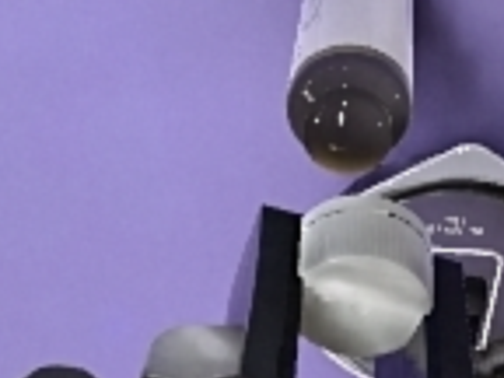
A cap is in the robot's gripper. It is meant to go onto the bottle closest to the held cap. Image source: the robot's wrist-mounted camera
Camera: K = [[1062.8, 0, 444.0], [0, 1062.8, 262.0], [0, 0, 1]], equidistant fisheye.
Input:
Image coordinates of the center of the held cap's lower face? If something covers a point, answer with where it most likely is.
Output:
(361, 247)
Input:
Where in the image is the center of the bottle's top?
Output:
(347, 140)
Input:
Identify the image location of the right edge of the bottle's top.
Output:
(391, 142)
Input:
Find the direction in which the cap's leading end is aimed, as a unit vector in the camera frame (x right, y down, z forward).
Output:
[-0.04, -0.68, 0.73]
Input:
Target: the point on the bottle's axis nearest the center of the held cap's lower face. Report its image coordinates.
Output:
(338, 269)
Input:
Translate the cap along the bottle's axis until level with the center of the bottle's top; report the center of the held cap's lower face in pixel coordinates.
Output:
(366, 119)
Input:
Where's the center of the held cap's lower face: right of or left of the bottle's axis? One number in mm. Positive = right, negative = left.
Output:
3.3
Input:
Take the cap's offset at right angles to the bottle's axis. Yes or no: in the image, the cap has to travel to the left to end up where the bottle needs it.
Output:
Yes
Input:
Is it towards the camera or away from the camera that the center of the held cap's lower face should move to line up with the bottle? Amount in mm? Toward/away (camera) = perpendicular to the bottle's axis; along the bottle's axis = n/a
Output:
4.7 mm away
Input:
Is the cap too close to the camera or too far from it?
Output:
Too close
